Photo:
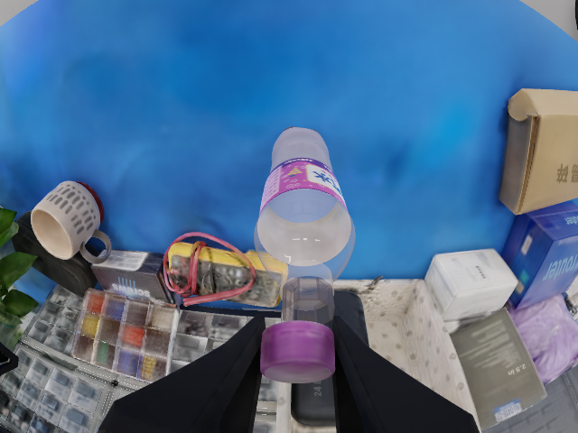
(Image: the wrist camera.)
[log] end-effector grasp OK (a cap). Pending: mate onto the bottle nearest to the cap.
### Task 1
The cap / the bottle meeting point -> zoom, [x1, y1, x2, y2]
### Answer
[250, 250, 370, 370]
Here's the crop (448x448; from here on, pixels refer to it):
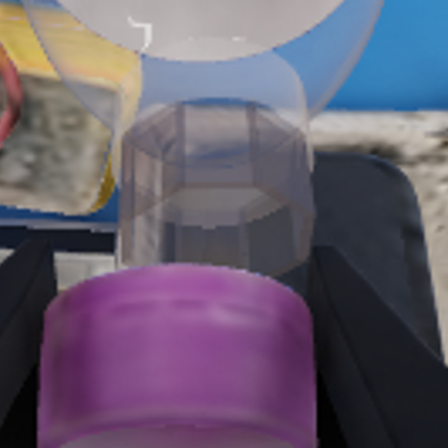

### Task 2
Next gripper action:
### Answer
Tilt the cap's rear end 5 degrees nearer to the camera, pivoting on its leading end. Move the cap 5 mm to the right. Then guide it straight on.
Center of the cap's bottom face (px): x=177, y=326
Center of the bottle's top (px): x=216, y=241
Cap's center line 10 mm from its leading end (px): x=177, y=406
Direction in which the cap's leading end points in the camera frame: [0.02, -0.62, 0.79]
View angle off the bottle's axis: 54 degrees
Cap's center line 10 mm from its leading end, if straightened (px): x=178, y=403
